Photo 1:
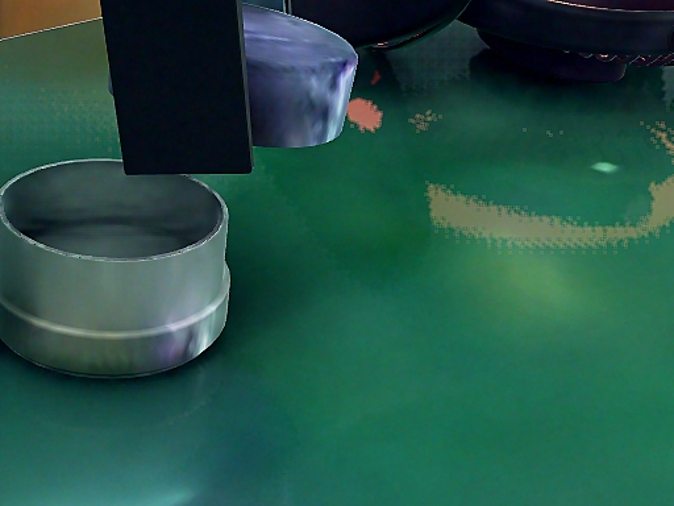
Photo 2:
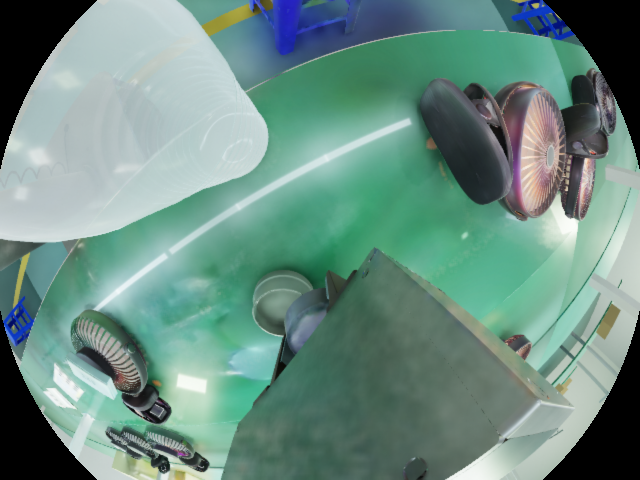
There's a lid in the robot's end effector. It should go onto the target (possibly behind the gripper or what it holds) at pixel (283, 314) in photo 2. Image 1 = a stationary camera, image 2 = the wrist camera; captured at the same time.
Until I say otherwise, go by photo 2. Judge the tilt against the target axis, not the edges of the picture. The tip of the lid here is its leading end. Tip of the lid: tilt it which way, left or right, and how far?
6° to the right
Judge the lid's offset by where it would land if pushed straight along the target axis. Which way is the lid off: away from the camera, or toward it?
toward
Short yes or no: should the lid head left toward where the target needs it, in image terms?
Yes
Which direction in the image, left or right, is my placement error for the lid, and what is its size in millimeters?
Right, 32.8 mm
